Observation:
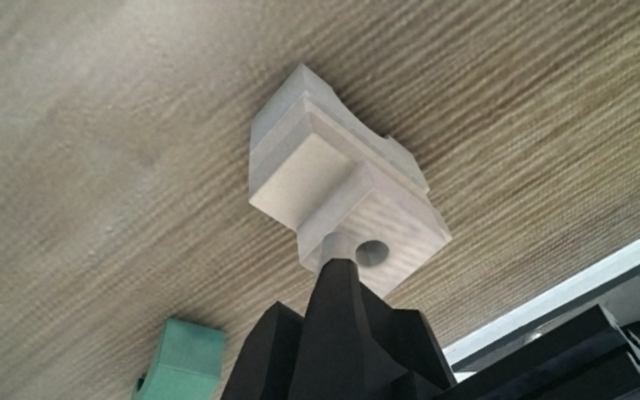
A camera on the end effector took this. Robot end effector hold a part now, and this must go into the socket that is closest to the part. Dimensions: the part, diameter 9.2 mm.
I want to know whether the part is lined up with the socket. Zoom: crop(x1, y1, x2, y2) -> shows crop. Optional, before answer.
crop(210, 150, 400, 340)
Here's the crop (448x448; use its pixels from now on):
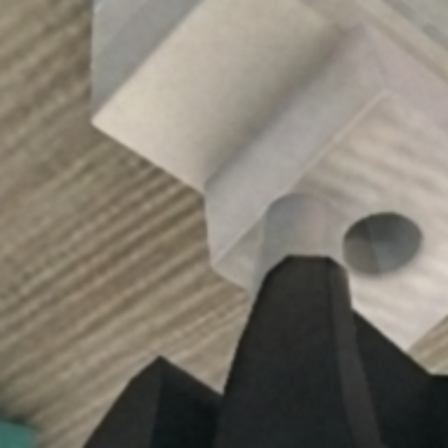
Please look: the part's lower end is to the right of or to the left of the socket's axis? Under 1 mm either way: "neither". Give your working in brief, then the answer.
Leading end at (302, 225), socket at (381, 248)
Gap along the axis ≈ 2.0 mm
Pushed straight in, it lands at (300, 214)
Its miss has a component of 71.3 px to the left
Scale that way ≈ 8.74 px/mm
Offset = 71.3 / 8.74 = 8.2 mm
Answer: Left
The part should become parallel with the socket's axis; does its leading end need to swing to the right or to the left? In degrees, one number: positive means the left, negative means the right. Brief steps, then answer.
Leading end at (302, 225)
10 mm back along its center line: (296, 281)
If it were straight, that would be at (314, 285)
The difference has a component of 16.2 px to the left
At about 9.59 px/mm, that's 16.2 / 9.59 = 1.7 mm
Its tail end leans asin(1.7 / 10) = 10° that way, so its leading end points to the right
Answer: 10
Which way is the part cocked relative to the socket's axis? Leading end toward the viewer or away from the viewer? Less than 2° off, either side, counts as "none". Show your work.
Leading end at (302, 225)
10 mm back along its center line: (296, 281)
If it were straight, that would be at (314, 285)
The difference has a component of 6.4 px toward the viewer
At about 7.2 px/mm, that's 6.4 / 7.2 = 0.9 mm
Its tail end leans asin(0.9 / 10) = 5° that way, so its leading end points away from the viewer
Answer: Away
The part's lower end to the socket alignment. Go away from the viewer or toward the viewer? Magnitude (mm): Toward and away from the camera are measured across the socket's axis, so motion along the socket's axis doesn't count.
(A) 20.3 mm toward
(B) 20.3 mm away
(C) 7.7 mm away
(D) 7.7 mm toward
C
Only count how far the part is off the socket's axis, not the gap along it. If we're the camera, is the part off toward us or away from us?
toward us
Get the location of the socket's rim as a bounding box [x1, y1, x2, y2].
[340, 215, 422, 279]
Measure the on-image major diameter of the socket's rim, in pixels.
83 px
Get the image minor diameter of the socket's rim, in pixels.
63 px
